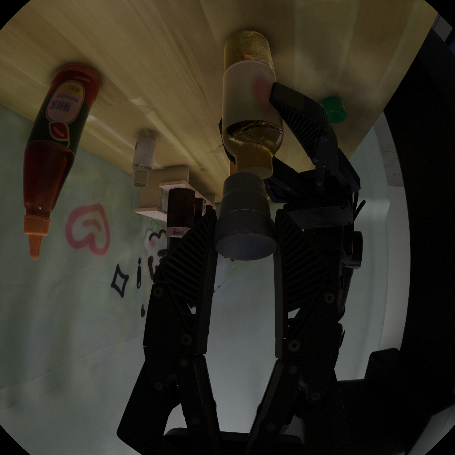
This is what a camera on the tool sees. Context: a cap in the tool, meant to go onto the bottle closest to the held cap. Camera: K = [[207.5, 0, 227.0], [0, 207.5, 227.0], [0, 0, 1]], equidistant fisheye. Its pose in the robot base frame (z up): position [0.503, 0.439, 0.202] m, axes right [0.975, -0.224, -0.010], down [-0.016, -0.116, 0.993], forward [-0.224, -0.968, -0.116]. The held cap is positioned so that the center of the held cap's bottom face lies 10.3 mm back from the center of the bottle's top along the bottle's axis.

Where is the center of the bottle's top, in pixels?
[254, 174]
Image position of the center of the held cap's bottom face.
[244, 186]
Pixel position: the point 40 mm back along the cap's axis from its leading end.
[244, 242]
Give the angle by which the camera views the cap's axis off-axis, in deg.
47°
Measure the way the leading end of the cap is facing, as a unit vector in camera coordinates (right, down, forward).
[0.04, -0.85, 0.53]
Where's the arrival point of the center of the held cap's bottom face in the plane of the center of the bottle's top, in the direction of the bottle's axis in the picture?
[244, 171]
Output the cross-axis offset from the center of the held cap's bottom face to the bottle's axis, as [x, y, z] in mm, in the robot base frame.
[6.3, -5.1, 0.0]
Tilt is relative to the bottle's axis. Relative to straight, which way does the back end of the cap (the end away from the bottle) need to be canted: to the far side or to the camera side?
Far side
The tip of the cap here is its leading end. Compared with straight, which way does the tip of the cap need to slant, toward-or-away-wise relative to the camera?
Toward the camera
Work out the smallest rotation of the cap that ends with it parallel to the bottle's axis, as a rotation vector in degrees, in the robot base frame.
[25, -4, 0]
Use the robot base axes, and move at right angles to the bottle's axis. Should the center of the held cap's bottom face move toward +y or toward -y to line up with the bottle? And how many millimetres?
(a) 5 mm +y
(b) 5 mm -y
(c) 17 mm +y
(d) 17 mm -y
b
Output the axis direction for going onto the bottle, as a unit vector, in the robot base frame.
[0.00, 0.00, -1.00]
